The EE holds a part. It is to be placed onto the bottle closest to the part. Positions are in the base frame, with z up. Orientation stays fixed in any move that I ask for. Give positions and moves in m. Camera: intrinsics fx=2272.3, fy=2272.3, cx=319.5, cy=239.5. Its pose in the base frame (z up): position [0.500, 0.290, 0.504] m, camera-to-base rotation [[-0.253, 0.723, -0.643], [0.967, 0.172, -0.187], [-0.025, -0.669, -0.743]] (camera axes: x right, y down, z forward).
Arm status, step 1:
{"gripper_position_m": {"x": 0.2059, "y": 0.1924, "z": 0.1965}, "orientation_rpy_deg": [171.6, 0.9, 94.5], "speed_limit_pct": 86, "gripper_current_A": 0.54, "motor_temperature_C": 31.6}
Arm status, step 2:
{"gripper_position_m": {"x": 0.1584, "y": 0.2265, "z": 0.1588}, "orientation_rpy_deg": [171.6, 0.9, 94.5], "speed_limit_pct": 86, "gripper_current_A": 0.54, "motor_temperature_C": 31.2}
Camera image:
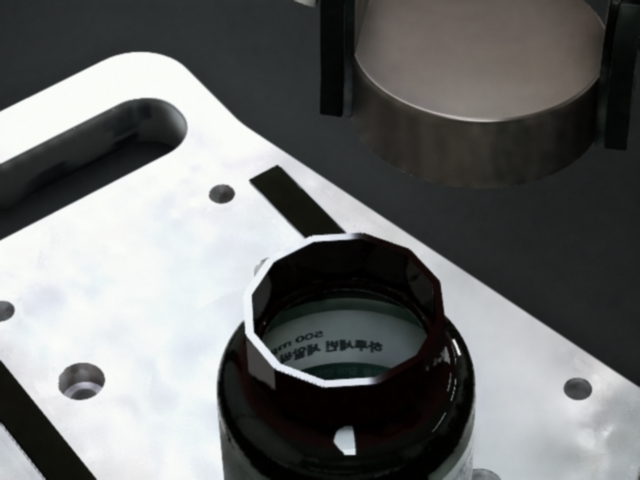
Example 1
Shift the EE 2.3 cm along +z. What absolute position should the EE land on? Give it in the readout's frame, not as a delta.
{"x": 0.1584, "y": 0.2265, "z": 0.1818}
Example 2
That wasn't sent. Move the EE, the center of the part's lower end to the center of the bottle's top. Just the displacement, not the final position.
{"x": 0.0084, "y": -0.0282, "z": -0.0647}
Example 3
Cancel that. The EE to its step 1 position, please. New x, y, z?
{"x": 0.2059, "y": 0.1924, "z": 0.1965}
